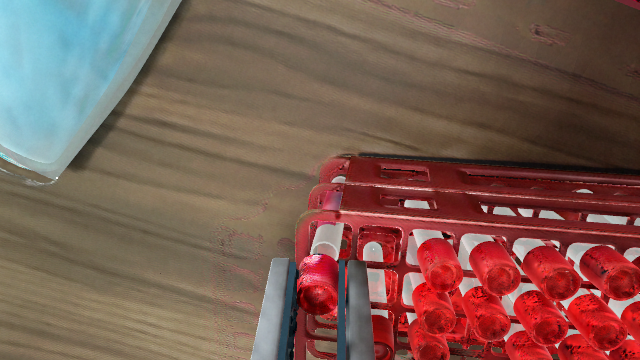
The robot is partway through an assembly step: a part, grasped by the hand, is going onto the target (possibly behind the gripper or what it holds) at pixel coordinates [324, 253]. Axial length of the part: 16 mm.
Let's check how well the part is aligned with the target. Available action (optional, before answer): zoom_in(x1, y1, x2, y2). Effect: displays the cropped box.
zoom_in(240, 190, 370, 320)
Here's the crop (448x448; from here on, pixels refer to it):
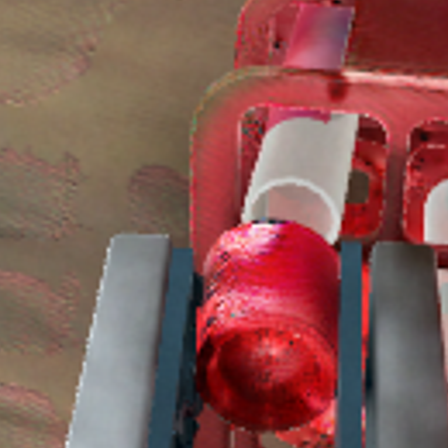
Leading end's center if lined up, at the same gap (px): [269, 311]
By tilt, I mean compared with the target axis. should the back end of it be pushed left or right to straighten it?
left
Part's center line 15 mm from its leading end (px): [267, 368]
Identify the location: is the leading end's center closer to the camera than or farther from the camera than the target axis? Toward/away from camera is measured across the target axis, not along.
Closer
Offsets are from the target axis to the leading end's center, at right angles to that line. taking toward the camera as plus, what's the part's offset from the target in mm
+4.3 mm
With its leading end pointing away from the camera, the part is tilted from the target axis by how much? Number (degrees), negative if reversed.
0
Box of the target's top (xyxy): [241, 176, 341, 263]
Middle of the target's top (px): [291, 220]
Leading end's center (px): [273, 277]
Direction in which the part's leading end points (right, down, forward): [0.04, -0.40, 0.92]
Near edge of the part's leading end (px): [287, 217]
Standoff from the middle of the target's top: 18.3 mm
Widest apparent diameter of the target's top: 100 px
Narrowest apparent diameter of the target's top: 85 px
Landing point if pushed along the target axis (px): [295, 187]
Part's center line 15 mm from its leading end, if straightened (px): [252, 364]
